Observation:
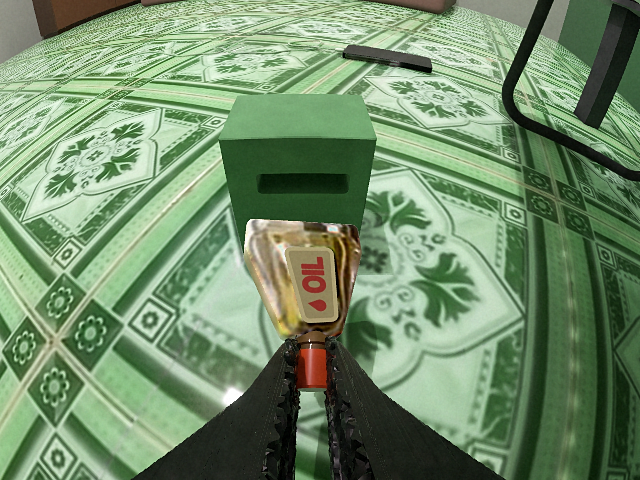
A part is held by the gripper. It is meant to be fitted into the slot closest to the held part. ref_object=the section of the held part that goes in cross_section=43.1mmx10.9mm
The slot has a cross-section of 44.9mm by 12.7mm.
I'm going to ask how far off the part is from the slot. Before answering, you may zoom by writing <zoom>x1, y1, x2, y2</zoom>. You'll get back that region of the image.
<zoom>180, 130, 530, 480</zoom>
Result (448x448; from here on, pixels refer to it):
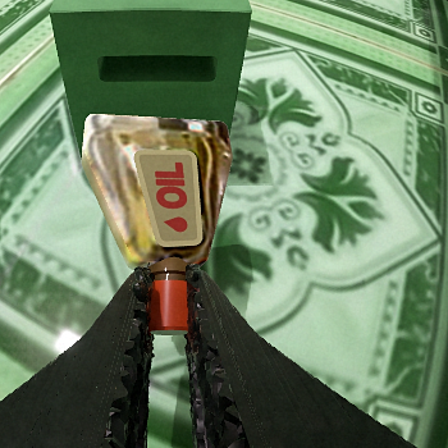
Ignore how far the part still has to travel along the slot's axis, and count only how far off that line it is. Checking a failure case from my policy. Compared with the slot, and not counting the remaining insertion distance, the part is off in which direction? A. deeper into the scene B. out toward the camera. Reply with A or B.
B
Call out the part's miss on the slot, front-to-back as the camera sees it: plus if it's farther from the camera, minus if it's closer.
-7.9 mm
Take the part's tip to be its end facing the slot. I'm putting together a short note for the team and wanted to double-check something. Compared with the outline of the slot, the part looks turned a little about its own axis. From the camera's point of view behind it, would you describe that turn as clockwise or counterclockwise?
Clockwise
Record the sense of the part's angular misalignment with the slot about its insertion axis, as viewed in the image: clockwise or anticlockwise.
clockwise
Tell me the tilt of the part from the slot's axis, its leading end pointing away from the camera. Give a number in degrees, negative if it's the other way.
-7
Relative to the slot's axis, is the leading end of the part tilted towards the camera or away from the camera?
Towards
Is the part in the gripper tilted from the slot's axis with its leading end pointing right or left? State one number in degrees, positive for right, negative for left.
-5
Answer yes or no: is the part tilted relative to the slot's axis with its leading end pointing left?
Yes
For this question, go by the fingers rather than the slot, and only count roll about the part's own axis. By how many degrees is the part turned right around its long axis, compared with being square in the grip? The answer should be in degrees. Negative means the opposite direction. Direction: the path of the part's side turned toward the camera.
12
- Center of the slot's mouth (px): [157, 68]
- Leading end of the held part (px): [156, 125]
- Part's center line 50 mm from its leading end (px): [173, 292]
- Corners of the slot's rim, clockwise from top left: [96, 56], [218, 56], [215, 81], [99, 81]
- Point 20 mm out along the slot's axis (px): [157, 105]
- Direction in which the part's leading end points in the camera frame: [-0.11, -0.83, 0.55]
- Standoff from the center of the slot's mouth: 36.3 mm
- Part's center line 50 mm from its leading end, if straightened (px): [156, 286]
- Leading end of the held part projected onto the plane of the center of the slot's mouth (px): [157, 51]
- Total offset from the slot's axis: 7.9 mm
